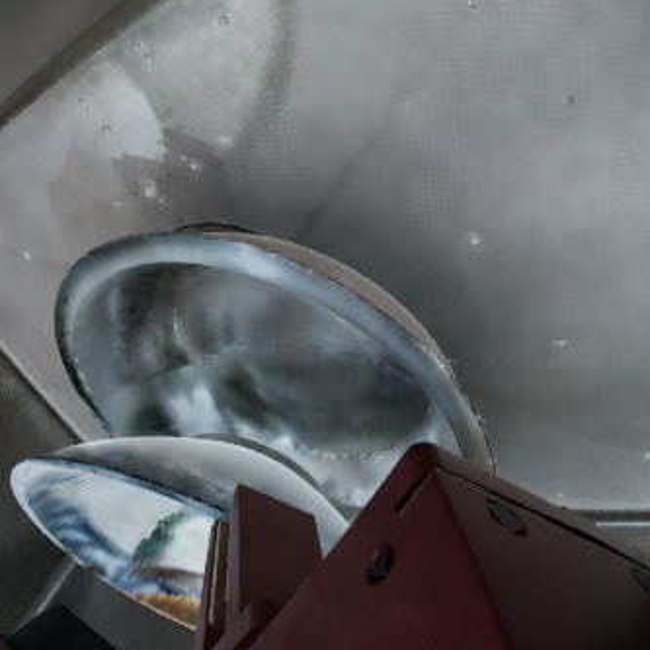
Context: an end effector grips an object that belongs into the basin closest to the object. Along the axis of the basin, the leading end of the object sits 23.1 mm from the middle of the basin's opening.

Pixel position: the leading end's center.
(251, 480)

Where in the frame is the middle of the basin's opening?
(251, 440)

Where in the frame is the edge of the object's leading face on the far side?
(235, 505)

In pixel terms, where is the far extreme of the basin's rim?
(212, 511)

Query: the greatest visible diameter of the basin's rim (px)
432

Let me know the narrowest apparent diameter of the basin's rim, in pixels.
230

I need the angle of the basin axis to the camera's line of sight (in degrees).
60

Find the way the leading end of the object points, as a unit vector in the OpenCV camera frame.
[0.41, -0.72, 0.56]

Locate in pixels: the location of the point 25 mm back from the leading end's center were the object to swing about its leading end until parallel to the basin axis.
(224, 528)

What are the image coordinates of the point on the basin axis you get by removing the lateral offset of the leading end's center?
(228, 479)

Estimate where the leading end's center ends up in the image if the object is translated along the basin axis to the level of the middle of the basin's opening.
(275, 439)

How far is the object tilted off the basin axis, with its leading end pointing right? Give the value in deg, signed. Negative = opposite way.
-5

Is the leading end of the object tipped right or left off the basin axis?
Left

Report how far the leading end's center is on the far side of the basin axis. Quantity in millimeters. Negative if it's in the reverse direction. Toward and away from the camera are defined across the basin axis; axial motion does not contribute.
-10.7

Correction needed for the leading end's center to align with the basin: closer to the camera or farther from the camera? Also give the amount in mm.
10.7 mm farther
